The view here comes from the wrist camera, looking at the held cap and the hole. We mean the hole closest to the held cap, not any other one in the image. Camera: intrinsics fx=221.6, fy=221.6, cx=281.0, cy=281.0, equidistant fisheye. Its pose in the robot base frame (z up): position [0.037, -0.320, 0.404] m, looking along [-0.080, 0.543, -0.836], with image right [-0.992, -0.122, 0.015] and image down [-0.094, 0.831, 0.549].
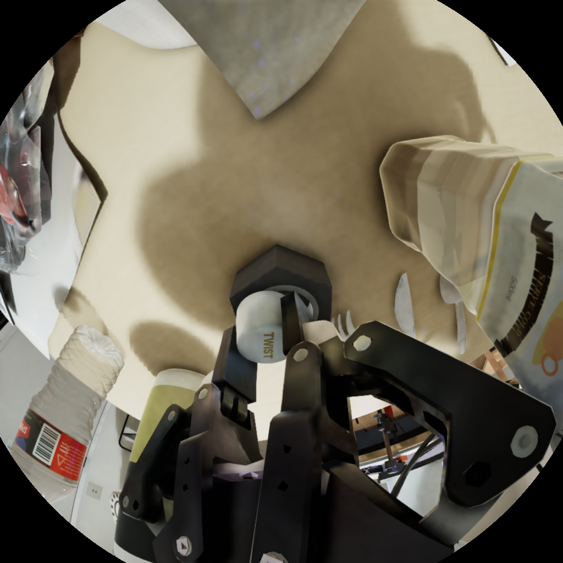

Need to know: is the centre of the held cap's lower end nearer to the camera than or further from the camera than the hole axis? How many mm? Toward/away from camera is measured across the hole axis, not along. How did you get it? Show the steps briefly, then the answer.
Leading end at (265, 315), hole at (283, 315)
Gap along the axis ≈ 2.0 mm
Pushed straight in, it lands at (266, 312)
Its miss has a component of 2.6 px nearer to the camera
Scale that way ≈ 1.38 px/mm
Offset = 2.6 / 1.38 = 1.9 mm
Final answer: Nearer, 1.9 mm
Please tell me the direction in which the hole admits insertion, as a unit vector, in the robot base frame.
[0.00, 0.00, -1.00]
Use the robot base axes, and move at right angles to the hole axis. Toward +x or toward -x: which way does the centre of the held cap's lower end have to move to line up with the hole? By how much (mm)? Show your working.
Move to the right ≈ 9.3 mm, along [-1.00, -0.09, 0.00]
Move further from the camera ≈ 1.9 mm, along [-0.09, 1.00, 0.00]
x: 9.3 × -1.0 + 1.9 × -0.09 = -9.5 mm
Final answer: -x, 9.5 mm
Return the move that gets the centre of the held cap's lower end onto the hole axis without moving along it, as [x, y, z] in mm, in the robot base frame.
[-9.4, 1.0, 0.0]
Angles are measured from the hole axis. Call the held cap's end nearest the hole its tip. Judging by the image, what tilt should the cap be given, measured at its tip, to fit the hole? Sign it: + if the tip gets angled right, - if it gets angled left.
5°
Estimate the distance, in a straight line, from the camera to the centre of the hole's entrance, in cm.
12.1 cm
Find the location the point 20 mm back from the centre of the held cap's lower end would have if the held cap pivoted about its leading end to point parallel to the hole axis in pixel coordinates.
(264, 343)
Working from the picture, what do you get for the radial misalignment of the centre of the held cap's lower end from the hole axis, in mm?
9.5 mm
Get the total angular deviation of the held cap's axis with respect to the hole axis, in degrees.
5 degrees
